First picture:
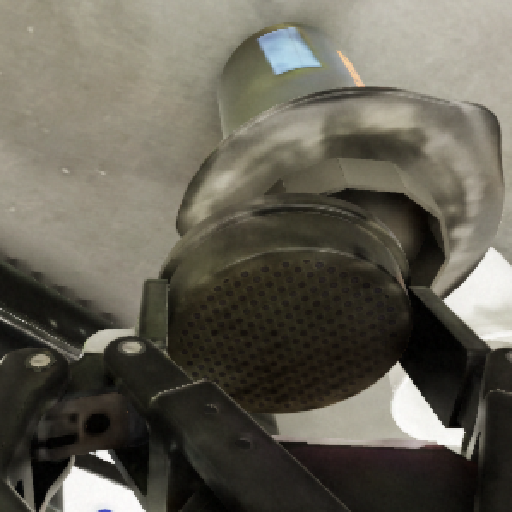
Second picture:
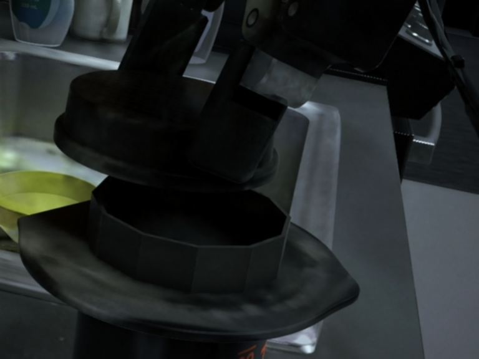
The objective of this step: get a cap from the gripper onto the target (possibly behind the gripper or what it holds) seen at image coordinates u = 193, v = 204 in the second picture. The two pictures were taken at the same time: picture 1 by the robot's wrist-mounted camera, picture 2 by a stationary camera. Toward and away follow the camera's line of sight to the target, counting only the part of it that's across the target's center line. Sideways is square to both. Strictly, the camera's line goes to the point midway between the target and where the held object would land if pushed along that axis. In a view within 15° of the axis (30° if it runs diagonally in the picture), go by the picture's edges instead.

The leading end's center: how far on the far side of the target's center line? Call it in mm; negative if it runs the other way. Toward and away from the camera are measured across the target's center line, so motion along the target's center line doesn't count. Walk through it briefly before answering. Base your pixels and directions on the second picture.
The second picture: leading end at (167, 151), target at (193, 204)
The first picture: leading end at (278, 297), target at (343, 270)
Let g be the gap along the axis, d the offset away from the second picture's camera, and s the offset to the right in the second picture
s ≈ -10.9 mm
In the second picture it looks 16.1 mm out along the axis: 0.93 g + 0.37 d + 0.01 s = 16.1
In the first picture it looks 2.0 mm out along the axis: 0.69 g - 0.55 d - 0.47 s = 2.0
Solving: g = 10.1 mm, d = 18.4 mm
Answer: 18.4
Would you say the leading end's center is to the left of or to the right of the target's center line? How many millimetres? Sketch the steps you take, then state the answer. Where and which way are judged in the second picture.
Leading end at (167, 151), target at (193, 204)
Gap along the axis ≈ 10.2 mm
Pushed straight on, it lands at (163, 179)
Its miss has a component of 33.8 px to the left
Scale that way ≈ 3.09 px/mm
Offset = 33.8 / 3.09 = 10.9 mm
Answer: 10.9 mm left
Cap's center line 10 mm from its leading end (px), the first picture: (282, 321)
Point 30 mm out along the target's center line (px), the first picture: (367, 343)
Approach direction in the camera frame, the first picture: [0.02, -0.67, 0.74]
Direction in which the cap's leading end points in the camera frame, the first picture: [0.02, -0.67, 0.74]
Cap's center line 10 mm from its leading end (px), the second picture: (171, 122)
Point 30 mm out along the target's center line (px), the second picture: (208, 114)
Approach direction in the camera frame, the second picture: [-0.17, 0.93, 0.33]
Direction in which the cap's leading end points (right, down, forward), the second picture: [-0.17, 0.93, 0.33]
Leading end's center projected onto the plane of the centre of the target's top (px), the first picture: (273, 274)
